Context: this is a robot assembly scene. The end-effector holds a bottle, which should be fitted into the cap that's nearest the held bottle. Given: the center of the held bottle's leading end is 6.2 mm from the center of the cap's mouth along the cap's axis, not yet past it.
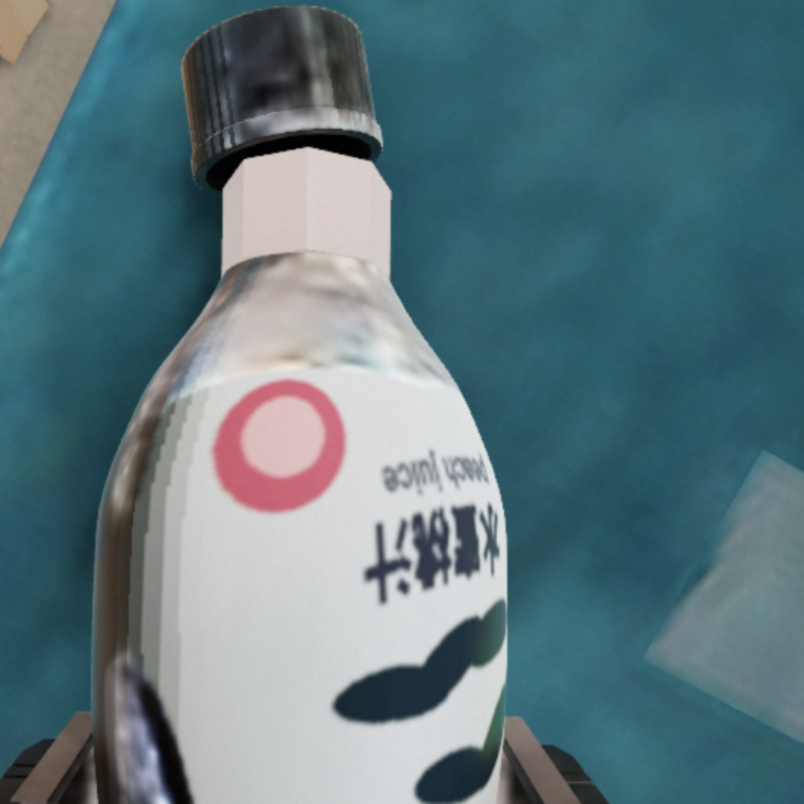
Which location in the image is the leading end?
(307, 189)

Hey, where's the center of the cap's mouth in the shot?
(288, 166)

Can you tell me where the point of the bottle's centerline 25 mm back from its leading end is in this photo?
(305, 338)

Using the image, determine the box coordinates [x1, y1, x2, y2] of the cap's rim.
[205, 132, 371, 195]

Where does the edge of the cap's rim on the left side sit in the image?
(205, 181)

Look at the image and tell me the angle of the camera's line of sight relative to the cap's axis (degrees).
73°

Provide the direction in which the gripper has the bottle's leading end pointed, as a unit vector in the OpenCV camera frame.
[0.01, -1.00, 0.00]

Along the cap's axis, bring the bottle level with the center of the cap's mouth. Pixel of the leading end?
(301, 150)

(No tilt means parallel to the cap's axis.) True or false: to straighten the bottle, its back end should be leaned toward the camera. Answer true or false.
false

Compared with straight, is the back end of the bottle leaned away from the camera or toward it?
Toward the camera

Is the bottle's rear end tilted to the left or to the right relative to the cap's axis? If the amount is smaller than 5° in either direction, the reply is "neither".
Left

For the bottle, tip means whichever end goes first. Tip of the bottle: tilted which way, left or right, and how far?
9° to the right

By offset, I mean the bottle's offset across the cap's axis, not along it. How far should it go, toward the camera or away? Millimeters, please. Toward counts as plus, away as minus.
-6.9 mm

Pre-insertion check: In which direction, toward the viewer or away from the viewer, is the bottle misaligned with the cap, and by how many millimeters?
Toward the viewer, 6.9 mm
